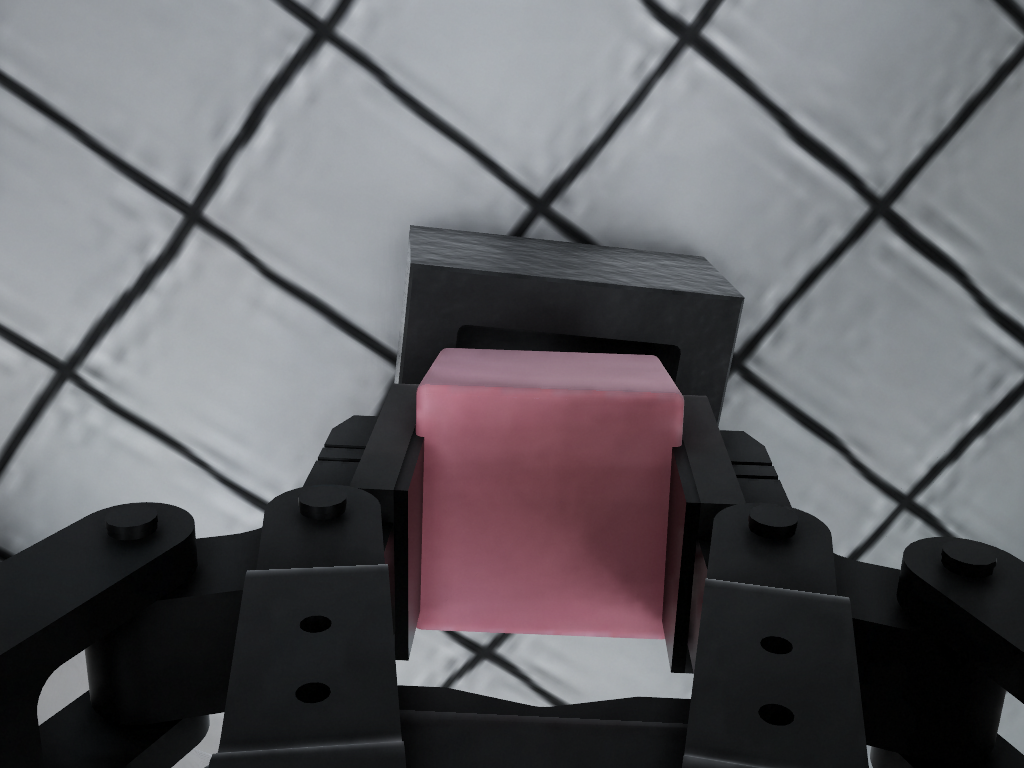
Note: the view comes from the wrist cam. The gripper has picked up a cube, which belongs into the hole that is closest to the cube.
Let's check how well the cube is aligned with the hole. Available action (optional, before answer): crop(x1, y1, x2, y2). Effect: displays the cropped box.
crop(240, 90, 790, 640)
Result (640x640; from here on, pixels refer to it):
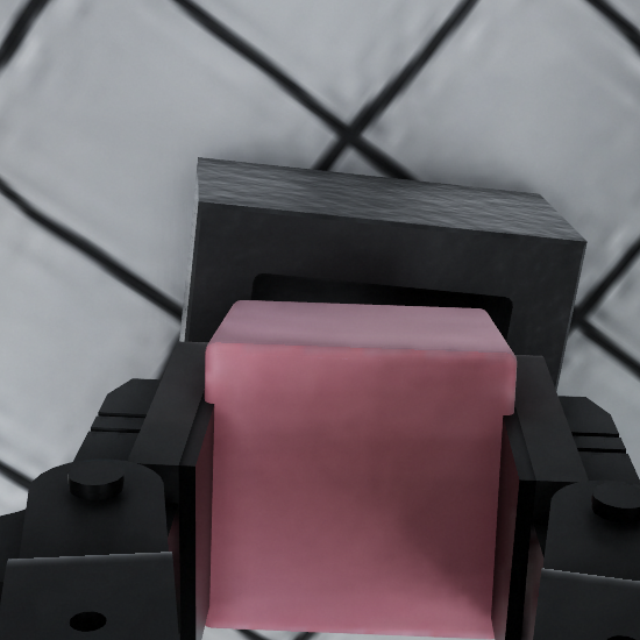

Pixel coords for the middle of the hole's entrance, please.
[367, 403]

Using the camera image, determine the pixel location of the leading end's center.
[355, 424]

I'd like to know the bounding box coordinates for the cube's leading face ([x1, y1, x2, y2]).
[227, 298, 488, 546]

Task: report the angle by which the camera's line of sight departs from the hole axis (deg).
24 deg

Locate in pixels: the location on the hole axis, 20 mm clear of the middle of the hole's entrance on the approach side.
[387, 465]

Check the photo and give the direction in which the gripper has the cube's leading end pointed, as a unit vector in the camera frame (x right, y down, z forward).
[0.03, -0.17, 0.98]

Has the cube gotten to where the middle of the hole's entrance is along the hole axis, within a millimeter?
no

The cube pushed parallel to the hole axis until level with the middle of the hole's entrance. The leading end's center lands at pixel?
[346, 390]

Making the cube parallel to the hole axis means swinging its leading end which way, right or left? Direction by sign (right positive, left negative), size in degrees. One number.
-3

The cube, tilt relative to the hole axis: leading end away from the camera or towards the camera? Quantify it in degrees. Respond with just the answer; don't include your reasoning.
away, 12 deg

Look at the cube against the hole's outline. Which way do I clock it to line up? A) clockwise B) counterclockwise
A

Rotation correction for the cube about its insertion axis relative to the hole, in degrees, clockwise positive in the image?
+5

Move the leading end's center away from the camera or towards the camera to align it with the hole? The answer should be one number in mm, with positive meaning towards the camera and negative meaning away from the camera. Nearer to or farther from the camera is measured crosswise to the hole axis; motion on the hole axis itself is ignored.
-2.9
